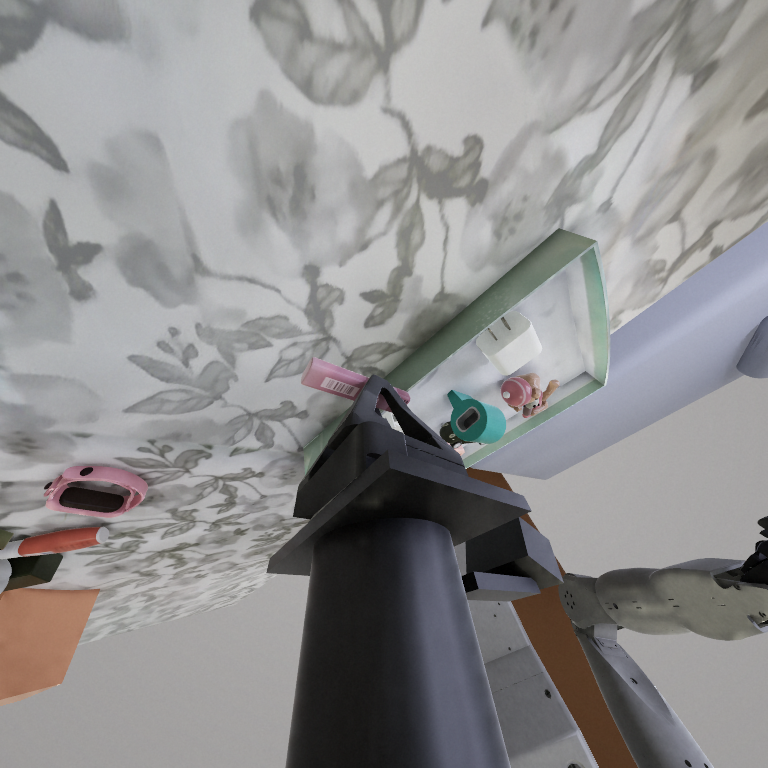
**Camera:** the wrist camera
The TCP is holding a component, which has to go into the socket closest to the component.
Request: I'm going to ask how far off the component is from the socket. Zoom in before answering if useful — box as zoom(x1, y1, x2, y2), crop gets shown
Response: zoom(310, 290, 540, 520)
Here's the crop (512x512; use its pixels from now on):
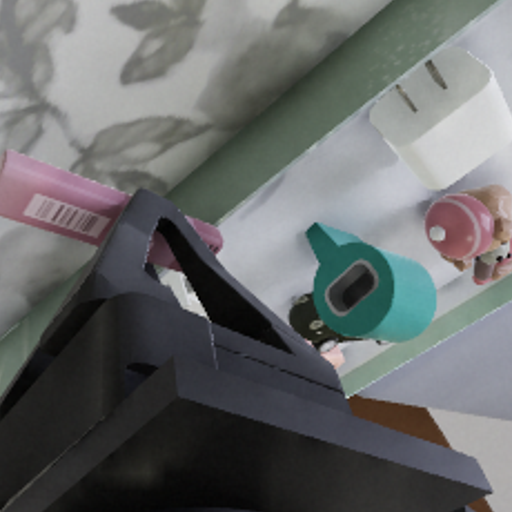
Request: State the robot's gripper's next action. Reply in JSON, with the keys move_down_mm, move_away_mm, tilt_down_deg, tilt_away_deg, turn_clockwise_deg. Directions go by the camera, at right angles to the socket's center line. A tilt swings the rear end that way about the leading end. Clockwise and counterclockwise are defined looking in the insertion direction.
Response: {"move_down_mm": 0.3, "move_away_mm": -2.8, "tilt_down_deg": 4, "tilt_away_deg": -5, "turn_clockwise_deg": -2}
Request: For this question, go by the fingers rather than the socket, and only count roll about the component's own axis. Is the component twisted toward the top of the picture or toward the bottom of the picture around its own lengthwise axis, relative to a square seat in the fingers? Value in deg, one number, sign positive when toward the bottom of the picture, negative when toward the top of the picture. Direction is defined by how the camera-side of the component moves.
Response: 0.2
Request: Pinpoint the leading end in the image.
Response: [208, 253]
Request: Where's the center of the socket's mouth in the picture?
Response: [350, 288]
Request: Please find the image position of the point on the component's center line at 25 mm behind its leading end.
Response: [150, 233]
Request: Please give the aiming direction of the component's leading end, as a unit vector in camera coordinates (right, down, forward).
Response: [0.81, 0.31, 0.49]
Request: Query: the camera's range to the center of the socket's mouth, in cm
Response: 25.0 cm
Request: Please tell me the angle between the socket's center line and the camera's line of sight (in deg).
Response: 34.7
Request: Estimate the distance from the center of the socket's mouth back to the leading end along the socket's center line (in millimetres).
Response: 82
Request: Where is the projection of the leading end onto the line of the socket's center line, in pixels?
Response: [213, 255]
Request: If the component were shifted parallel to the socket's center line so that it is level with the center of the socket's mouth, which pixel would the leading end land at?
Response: [345, 286]
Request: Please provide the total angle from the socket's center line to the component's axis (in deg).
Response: 6.5
